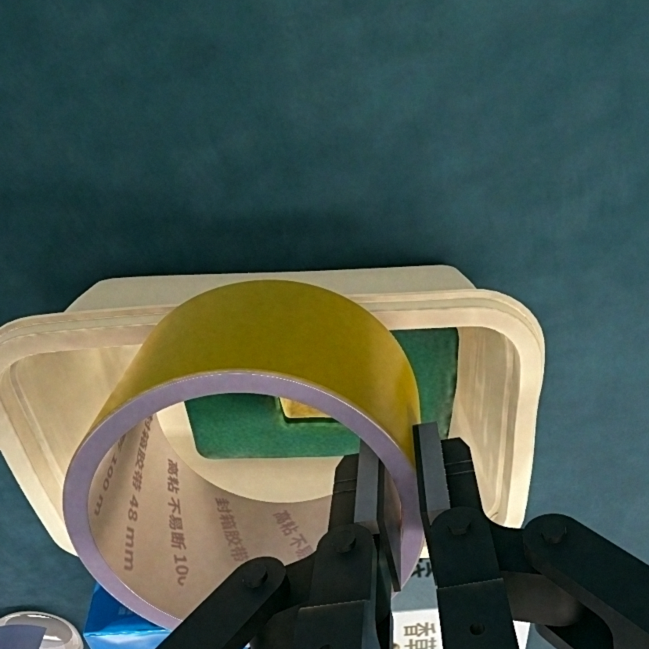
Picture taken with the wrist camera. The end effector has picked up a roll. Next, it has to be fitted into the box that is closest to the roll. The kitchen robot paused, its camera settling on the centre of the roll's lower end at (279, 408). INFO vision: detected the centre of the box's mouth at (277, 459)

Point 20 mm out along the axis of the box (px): (272, 504)
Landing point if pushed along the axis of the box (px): (281, 390)
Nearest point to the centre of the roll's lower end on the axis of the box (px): (275, 477)
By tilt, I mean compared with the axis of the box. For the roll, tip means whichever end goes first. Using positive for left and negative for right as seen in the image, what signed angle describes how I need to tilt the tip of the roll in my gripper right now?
4°
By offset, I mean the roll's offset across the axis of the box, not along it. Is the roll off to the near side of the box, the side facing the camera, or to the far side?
near
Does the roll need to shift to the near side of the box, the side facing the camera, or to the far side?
far
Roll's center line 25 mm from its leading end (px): (267, 457)
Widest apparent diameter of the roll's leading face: 285 px
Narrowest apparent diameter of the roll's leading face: 236 px
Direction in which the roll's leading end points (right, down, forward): [-0.02, -0.47, 0.88]
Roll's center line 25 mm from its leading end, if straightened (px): (271, 467)
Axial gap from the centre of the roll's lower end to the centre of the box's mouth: 8.5 mm
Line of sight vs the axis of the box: 48°
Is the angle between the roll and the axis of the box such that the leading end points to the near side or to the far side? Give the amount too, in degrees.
Far side, 9°
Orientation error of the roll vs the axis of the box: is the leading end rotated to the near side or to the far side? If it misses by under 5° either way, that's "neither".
Far side
